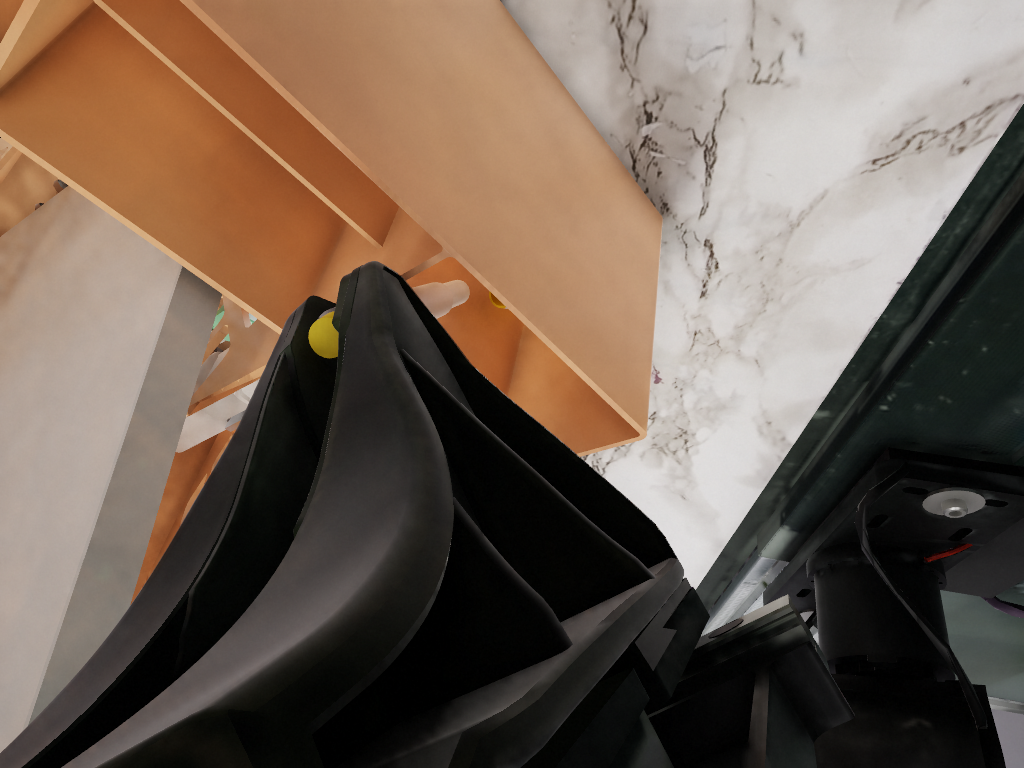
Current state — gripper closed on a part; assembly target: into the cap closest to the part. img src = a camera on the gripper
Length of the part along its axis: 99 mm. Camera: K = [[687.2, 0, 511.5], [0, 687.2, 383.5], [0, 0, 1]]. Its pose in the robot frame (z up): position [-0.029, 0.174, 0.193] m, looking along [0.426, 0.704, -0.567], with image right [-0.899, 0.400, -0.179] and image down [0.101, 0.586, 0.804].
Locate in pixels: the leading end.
[457, 292]
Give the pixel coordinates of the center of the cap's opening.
[501, 293]
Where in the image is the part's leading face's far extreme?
[446, 292]
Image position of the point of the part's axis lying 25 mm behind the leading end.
[437, 299]
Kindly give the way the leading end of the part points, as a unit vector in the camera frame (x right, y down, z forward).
[0.15, -0.21, 0.97]
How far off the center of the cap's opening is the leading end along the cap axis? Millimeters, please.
25 mm
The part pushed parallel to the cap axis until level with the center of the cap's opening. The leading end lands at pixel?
[493, 292]
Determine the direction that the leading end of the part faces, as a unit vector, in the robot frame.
[0.25, 0.62, -0.74]
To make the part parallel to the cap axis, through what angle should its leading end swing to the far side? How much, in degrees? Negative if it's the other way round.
-16
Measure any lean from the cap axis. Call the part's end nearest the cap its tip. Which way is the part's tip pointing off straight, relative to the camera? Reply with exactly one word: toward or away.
away
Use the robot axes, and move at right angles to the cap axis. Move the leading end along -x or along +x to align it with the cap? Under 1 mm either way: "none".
-x
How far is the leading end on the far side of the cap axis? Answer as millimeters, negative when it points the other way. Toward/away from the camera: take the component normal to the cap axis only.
3
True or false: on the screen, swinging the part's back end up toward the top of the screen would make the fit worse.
False
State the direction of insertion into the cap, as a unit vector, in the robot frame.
[0.00, 0.73, -0.68]
